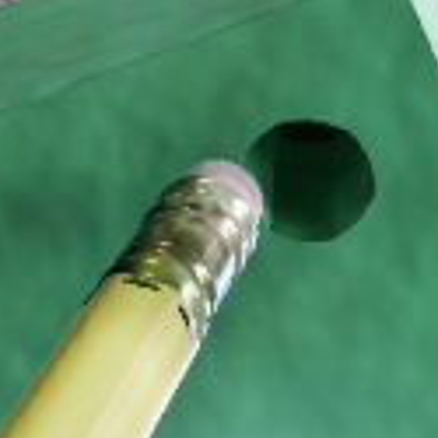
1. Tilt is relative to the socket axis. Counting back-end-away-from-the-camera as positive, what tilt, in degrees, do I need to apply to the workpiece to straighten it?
-6 degrees
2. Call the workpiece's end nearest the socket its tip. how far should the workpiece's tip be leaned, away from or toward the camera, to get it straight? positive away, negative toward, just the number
+6°
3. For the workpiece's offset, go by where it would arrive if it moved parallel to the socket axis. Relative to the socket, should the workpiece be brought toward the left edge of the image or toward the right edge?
It should be brought toward the right edge.
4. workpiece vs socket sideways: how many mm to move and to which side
6 mm, right
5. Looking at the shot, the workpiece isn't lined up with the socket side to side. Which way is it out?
Left
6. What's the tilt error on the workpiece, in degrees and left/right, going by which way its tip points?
11° right
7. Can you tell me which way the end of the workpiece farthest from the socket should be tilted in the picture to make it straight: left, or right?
Right
